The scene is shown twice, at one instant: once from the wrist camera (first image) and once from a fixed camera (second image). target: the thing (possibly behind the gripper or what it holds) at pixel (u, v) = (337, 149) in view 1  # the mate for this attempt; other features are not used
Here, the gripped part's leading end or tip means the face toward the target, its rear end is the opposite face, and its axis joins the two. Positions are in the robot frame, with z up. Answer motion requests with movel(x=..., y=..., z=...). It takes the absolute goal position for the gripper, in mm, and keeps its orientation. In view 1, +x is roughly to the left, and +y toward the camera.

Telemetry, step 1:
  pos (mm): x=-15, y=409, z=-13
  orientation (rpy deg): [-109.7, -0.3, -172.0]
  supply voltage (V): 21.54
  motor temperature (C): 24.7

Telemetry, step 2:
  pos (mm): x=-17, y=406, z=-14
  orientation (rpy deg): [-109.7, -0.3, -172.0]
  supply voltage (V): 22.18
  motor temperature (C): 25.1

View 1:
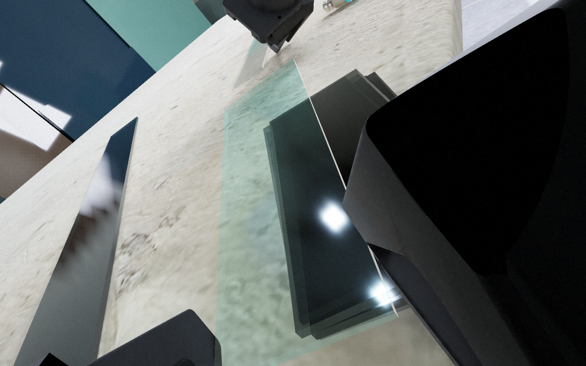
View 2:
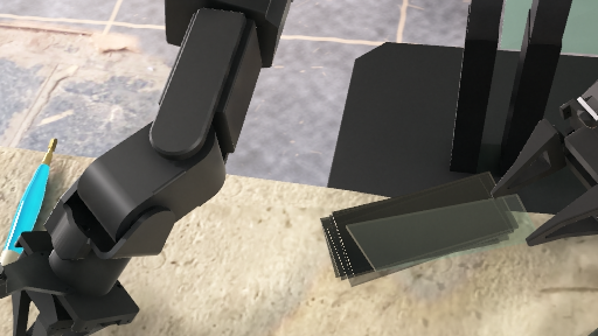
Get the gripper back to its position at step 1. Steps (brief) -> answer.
Now at x=-17, y=406, z=-14
Move by x=2, y=3, z=1
x: -17 + 2 = -15
y: 406 + 3 = 409
z: -14 + 1 = -13
So: movel(x=-15, y=409, z=-13)
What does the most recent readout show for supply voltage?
22.18 V
